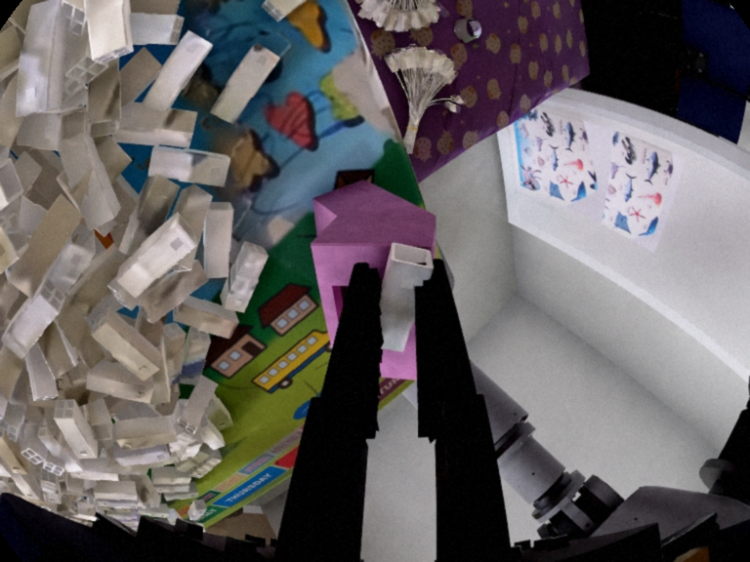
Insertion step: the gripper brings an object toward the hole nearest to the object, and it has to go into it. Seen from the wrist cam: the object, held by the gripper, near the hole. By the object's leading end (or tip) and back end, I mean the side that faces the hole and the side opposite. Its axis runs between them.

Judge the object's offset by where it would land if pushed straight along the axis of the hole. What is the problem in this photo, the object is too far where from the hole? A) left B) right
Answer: B

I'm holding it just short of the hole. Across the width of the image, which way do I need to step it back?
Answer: To the left.

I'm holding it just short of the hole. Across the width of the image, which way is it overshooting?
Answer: To the right.

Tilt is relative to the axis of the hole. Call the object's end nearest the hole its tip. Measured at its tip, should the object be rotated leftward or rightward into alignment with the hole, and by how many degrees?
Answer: Rightward, 8°

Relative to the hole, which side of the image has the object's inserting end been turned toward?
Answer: Left

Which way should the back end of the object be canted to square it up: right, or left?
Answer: It should be canted left.

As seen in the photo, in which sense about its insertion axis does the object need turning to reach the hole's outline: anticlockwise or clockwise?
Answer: anticlockwise

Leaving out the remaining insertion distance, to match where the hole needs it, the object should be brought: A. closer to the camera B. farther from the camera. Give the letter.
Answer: B

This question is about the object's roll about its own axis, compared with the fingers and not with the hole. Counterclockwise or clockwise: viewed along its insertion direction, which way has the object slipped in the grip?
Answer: It has slipped clockwise in the grip.

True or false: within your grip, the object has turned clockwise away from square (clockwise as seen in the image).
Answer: True

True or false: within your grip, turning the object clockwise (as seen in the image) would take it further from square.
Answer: True
